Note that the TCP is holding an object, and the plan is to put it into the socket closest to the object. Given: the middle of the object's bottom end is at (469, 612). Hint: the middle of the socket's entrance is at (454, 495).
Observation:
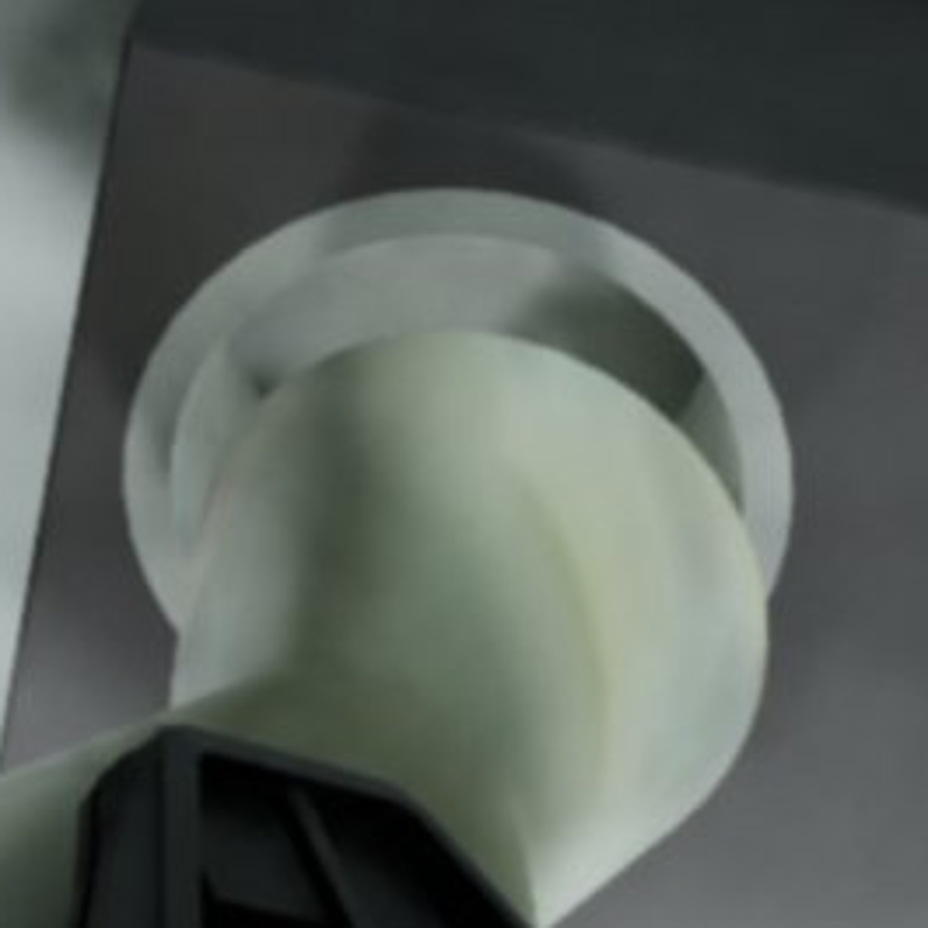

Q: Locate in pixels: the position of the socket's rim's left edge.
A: (170, 470)
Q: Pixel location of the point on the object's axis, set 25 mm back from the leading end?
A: (380, 769)
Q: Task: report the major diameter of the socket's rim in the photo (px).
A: 574 px
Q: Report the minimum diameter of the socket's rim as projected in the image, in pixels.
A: 496 px
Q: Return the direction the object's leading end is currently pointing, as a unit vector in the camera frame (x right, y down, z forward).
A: [0.28, -0.26, 0.93]
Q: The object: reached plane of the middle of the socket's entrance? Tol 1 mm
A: no
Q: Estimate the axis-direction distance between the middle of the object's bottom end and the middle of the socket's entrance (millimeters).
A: 25 mm
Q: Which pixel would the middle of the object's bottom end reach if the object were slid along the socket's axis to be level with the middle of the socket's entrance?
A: (481, 447)
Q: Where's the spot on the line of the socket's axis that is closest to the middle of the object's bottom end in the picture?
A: (439, 663)
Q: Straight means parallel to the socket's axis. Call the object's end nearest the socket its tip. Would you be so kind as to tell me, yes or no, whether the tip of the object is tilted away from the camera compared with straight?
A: Yes
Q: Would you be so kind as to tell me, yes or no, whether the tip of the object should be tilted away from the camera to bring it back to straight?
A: No
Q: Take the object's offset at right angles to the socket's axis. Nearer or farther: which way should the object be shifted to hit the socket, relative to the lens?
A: Farther
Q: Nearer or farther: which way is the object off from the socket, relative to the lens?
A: Nearer
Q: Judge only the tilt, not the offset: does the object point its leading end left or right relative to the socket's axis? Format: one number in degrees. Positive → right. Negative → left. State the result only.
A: 12
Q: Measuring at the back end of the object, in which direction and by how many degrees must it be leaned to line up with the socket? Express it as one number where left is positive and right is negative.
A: -12°
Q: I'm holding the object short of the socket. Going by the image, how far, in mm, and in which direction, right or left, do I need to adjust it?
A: 2 mm, left
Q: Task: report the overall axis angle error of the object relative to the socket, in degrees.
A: 14 deg
